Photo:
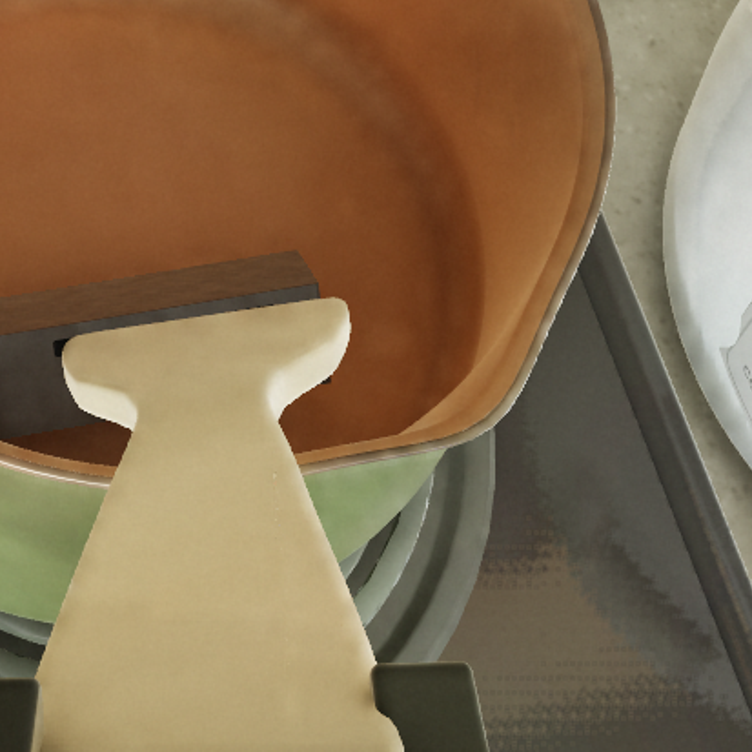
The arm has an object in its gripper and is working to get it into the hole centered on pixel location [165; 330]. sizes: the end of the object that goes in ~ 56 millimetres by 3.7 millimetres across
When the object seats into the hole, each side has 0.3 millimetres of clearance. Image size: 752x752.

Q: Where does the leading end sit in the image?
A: (207, 319)
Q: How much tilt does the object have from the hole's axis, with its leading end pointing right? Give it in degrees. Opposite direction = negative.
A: +3
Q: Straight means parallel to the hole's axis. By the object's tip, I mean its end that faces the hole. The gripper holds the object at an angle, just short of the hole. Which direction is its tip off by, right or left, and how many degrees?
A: Right, 3 degrees
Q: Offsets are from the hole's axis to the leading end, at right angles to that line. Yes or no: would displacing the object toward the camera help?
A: No
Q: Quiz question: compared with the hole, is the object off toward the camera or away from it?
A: Toward it
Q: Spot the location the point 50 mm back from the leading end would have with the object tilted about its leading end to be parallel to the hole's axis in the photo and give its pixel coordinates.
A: (237, 394)
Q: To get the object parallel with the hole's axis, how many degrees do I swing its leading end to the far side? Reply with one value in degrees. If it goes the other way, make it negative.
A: -10
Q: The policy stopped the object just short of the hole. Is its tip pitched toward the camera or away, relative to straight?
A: Its tip is pitched away from the camera.
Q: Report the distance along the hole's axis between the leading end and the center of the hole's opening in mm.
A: 85.2 mm
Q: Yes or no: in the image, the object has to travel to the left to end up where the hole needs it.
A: Yes
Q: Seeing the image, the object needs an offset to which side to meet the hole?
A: The left
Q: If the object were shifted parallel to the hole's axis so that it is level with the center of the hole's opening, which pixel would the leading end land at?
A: (171, 227)
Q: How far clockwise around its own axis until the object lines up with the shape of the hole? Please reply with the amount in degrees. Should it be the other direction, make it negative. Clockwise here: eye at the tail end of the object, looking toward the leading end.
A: 0
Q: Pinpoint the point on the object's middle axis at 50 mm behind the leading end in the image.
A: (206, 353)
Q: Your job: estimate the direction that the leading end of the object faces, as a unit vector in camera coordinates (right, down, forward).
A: [-0.04, -0.01, 1.00]
